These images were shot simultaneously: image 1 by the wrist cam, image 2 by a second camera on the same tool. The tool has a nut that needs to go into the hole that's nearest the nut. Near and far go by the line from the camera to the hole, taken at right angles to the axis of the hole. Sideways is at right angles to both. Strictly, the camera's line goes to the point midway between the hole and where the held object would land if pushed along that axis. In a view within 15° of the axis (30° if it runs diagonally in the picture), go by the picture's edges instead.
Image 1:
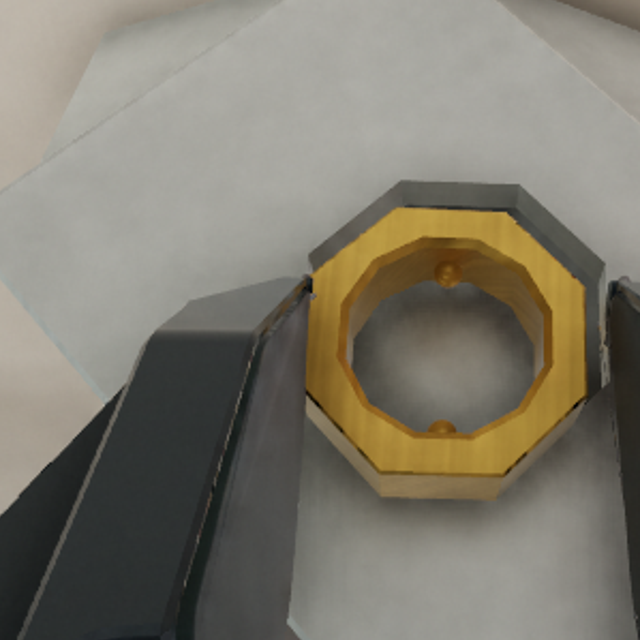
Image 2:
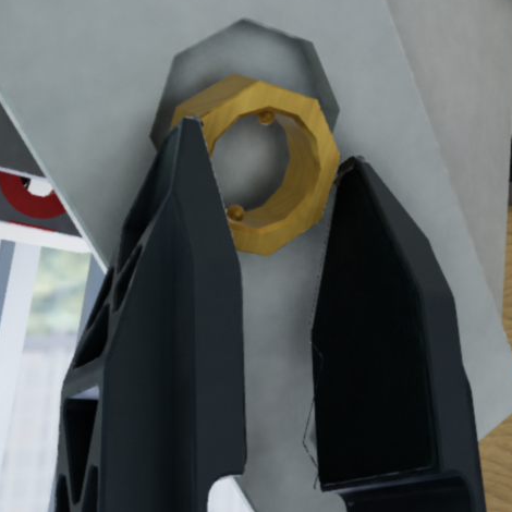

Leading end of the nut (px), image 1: [443, 367]
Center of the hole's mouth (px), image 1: [455, 316]
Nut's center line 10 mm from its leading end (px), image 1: [446, 333]
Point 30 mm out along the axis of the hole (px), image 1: [458, 183]
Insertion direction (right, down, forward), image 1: [-0.05, 0.44, 0.90]
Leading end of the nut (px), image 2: [237, 158]
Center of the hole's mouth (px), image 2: [250, 122]
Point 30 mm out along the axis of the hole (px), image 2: [338, 158]
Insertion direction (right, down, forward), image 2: [-0.49, -0.22, 0.84]
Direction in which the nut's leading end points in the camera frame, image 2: [-0.52, -0.22, 0.82]
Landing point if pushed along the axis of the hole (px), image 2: [233, 156]
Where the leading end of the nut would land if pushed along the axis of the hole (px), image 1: [443, 372]

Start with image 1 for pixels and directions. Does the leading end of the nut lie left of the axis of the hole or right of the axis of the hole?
Left

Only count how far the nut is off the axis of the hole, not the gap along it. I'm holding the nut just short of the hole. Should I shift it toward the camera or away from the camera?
I should shift it away from the camera.

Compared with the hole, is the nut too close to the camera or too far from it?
Too close

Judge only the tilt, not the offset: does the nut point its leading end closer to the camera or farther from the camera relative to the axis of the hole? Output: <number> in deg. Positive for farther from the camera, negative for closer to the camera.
-0.4

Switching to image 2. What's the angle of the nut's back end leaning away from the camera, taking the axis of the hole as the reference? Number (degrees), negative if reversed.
+1.8

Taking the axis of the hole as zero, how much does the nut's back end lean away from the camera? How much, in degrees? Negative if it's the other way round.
+1.8
